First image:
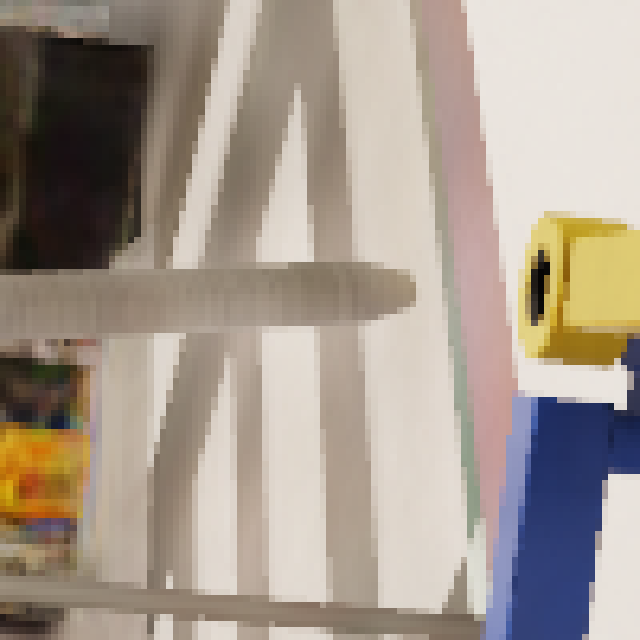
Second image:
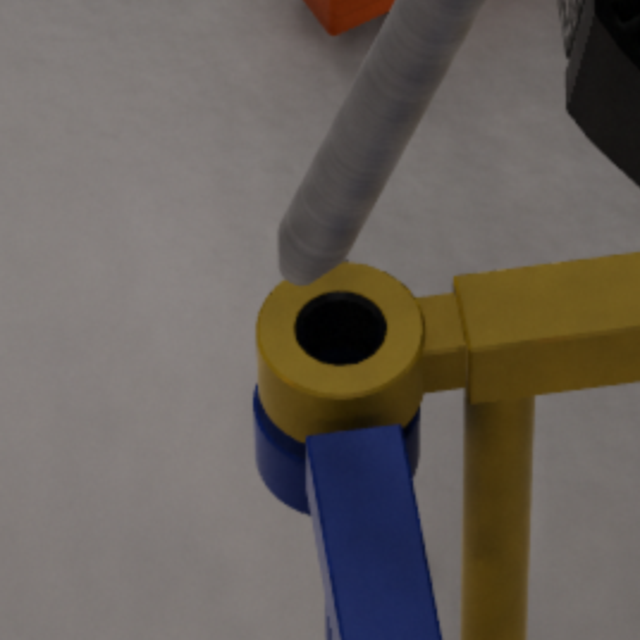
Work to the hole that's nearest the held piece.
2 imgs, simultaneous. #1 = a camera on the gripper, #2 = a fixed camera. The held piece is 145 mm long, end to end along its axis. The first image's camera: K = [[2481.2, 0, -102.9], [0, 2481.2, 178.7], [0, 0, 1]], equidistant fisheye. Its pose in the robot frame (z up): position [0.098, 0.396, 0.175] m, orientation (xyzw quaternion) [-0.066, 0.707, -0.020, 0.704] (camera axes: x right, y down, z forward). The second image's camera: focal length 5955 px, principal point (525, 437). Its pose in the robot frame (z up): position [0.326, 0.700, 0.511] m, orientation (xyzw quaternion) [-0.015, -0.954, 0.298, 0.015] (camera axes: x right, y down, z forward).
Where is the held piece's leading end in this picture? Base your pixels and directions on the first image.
(409, 290)
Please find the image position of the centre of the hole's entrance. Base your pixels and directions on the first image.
(537, 285)
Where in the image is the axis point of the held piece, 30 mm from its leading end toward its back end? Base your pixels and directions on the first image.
(109, 303)
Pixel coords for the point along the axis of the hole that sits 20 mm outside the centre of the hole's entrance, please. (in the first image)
(330, 260)
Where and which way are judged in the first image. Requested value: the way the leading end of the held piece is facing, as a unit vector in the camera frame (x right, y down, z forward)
[0.97, -0.02, 0.26]
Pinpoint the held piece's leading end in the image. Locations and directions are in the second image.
(298, 267)
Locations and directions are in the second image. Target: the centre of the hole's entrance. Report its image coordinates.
(340, 328)
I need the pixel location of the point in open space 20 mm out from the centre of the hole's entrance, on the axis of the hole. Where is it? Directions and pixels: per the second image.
(339, 181)
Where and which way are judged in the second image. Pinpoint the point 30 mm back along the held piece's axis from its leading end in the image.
(397, 82)
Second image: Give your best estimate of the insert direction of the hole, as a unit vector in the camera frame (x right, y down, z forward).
[-0.02, 0.57, 0.82]
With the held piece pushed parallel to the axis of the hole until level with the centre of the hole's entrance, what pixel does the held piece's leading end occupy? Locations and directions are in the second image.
(300, 349)
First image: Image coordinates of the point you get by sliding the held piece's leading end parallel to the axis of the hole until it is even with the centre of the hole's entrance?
(525, 304)
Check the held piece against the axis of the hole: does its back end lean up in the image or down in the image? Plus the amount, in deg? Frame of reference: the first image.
down, 8 deg
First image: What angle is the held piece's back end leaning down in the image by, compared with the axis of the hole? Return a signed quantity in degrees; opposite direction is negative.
8
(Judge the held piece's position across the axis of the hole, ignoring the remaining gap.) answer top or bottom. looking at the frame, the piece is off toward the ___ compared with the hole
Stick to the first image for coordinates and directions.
bottom
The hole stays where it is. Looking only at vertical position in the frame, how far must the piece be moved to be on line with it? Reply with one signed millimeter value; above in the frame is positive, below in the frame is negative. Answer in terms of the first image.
+2 mm
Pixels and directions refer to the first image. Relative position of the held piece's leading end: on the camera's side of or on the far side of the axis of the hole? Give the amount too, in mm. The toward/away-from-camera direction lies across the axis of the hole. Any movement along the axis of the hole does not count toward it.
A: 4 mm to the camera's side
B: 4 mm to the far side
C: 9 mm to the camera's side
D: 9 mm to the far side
B
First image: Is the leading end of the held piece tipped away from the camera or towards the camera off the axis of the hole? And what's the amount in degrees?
away, 15 deg
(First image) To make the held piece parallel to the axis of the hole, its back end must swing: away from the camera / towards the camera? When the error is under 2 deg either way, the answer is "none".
away
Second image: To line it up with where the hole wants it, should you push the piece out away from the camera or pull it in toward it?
Push out
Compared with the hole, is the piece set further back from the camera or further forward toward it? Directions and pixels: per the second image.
Further forward
